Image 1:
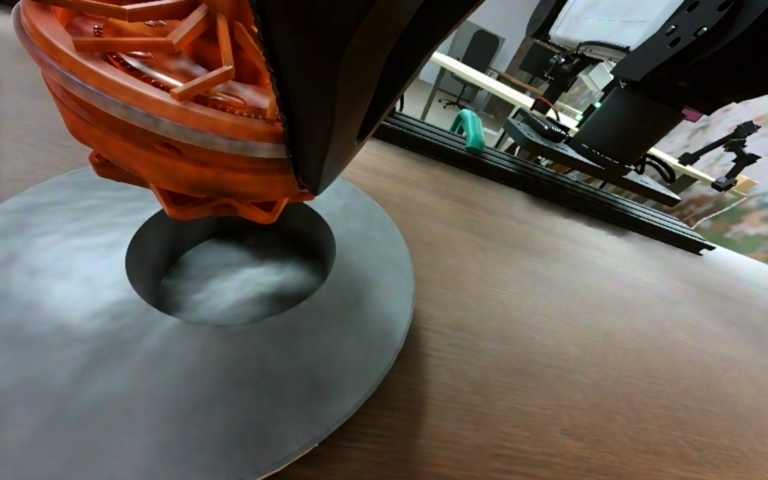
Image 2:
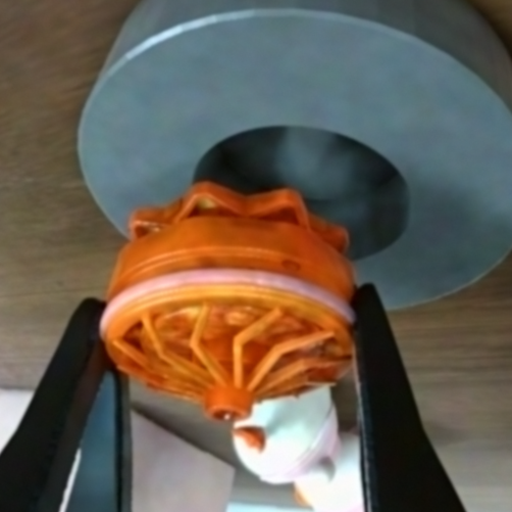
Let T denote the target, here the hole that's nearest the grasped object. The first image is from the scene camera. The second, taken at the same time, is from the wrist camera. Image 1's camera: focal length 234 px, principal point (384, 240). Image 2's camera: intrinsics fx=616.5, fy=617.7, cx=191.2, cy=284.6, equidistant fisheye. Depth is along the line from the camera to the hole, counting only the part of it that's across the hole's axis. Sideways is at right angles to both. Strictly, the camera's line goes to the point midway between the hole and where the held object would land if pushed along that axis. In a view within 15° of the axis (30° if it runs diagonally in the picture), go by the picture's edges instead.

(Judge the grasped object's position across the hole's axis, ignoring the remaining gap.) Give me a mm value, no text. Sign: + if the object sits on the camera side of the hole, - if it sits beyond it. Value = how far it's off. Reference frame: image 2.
4.1
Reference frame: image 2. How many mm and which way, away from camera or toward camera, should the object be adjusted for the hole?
4.1 mm away from the camera.
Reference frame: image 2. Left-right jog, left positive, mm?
-12.6 mm
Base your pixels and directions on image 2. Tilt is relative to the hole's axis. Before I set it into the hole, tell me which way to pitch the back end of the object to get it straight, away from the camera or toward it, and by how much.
Away from the camera by 3°
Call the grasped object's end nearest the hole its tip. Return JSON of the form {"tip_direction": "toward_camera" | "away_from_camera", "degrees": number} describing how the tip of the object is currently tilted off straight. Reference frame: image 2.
{"tip_direction": "away_from_camera", "degrees": 3}
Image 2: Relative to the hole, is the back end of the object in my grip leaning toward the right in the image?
Yes
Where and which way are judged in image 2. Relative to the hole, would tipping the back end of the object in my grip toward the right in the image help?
No
